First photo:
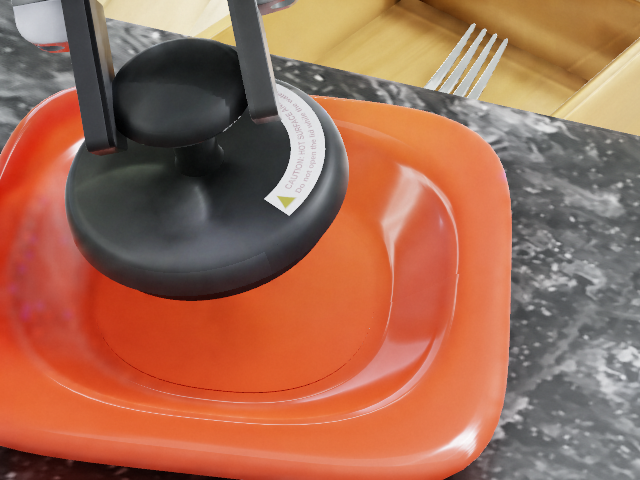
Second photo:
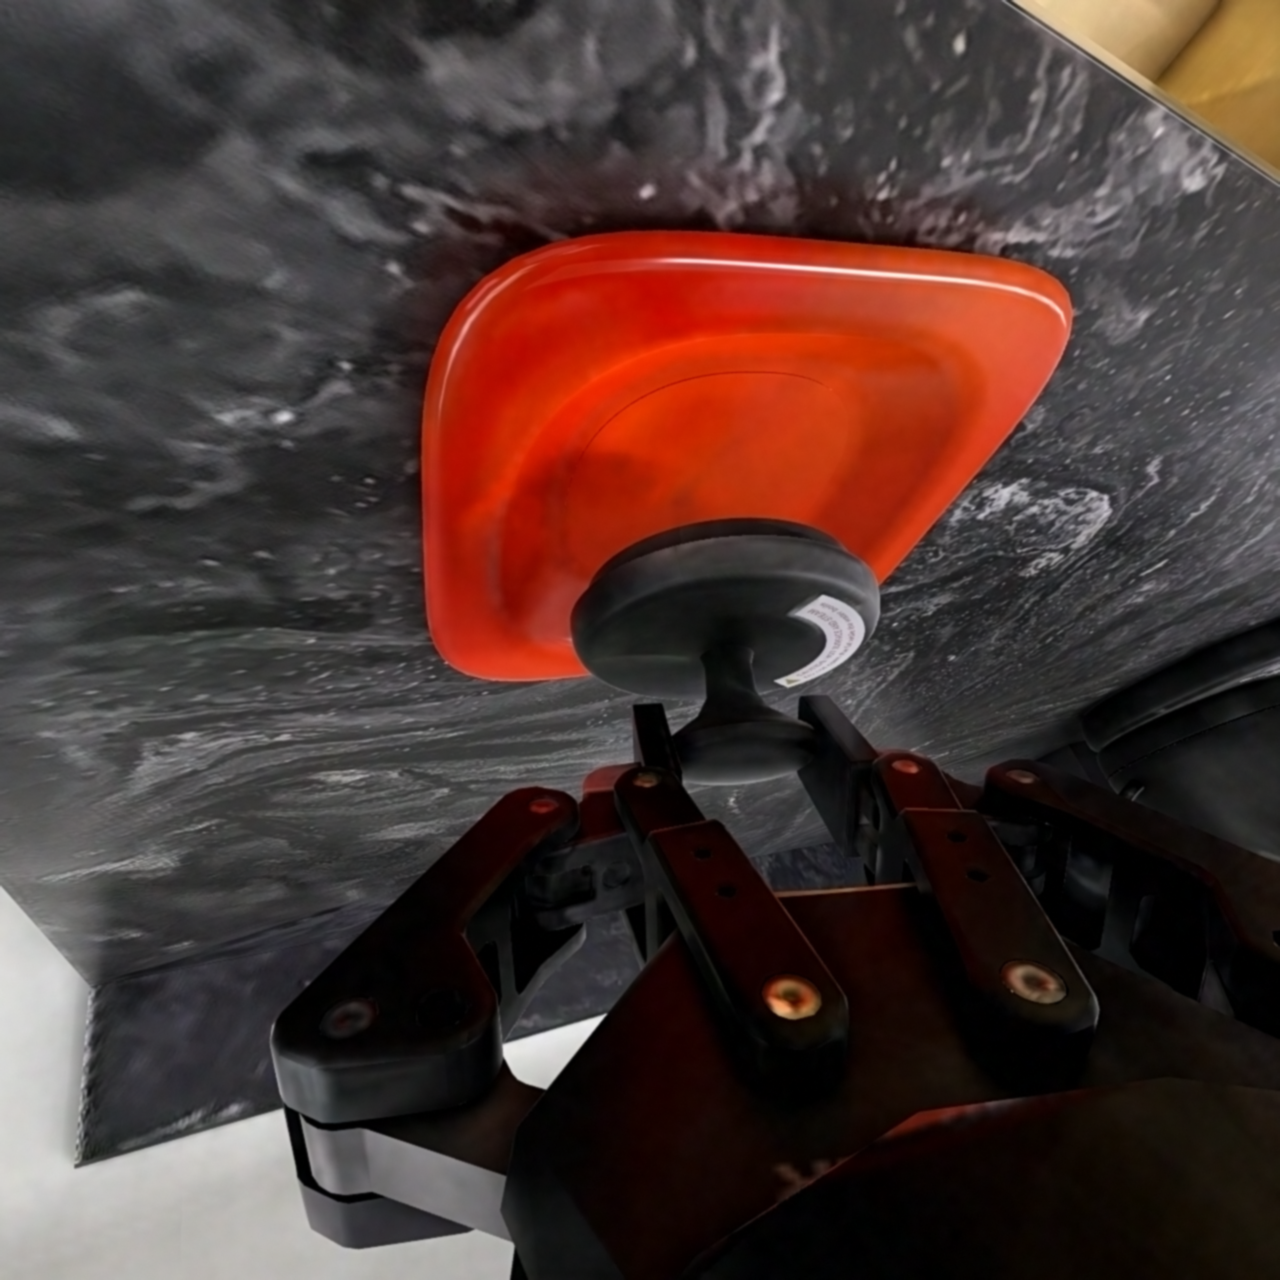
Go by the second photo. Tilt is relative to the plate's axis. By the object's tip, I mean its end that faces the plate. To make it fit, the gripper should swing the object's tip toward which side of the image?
Left
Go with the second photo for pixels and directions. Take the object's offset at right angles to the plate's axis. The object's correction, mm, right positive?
7 mm
